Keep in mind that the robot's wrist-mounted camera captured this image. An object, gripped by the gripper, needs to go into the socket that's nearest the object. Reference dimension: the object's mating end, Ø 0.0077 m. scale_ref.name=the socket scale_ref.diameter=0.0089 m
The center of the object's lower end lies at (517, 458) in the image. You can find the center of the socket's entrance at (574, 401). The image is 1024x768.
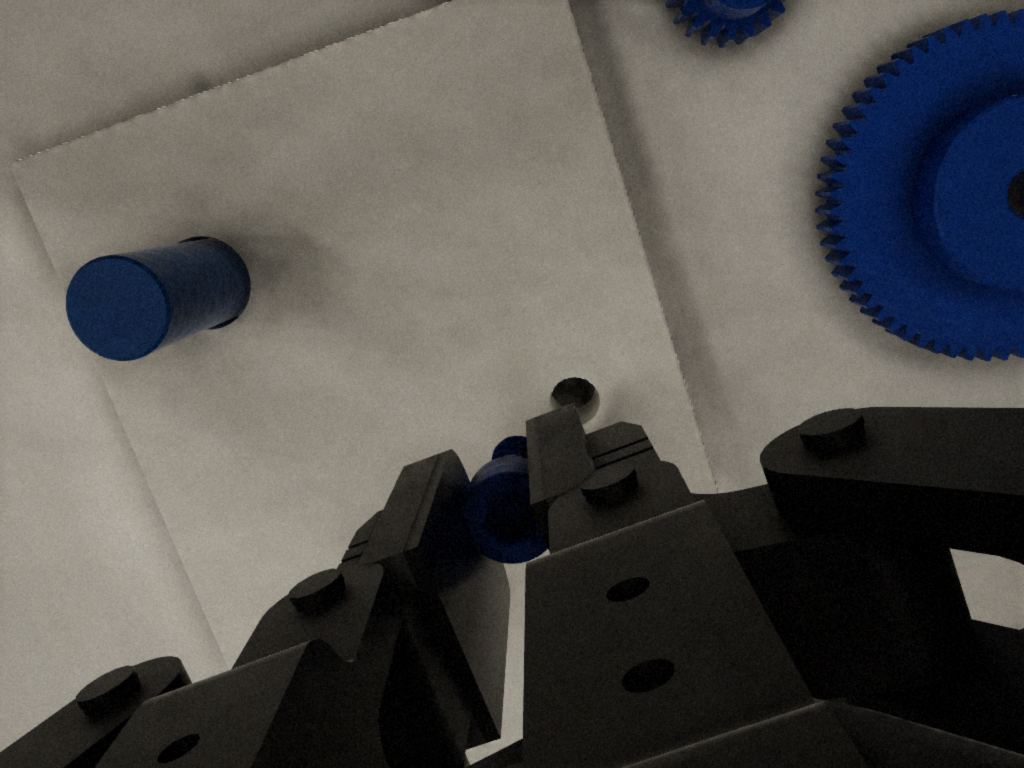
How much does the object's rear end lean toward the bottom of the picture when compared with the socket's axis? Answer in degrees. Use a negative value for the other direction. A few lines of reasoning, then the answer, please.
Leading end at (517, 458)
20 mm back along its center line: (512, 502)
If it were straight, that would be at (513, 503)
The difference has a component of 1.5 px toward the top of the picture
At about 7.26 px/mm, that's 1.5 / 7.26 = 0.2 mm
Its rear end leans asin(0.2 / 20) = 1° that way, so its leading end points toward the bottom of the picture
So: -1
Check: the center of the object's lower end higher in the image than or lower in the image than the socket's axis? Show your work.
Leading end at (517, 458), socket at (574, 401)
Gap along the axis ≈ 33.0 mm
Pushed straight in, it lands at (522, 407)
Its miss has a component of 6.2 px toward the bottom of the picture
Scale that way ≈ 5.22 px/mm
Offset = 6.2 / 5.22 = 1.2 mm
So: lower
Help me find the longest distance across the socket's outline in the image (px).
49 px
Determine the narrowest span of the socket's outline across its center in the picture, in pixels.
47 px
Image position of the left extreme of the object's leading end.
(491, 458)
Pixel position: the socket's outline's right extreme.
(599, 401)
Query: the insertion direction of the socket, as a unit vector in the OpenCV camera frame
[0.03, -0.21, 0.98]
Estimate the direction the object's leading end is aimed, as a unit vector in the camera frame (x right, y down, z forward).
[0.04, -0.20, 0.98]
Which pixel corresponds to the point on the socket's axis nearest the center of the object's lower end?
(582, 452)
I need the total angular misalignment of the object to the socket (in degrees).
1°
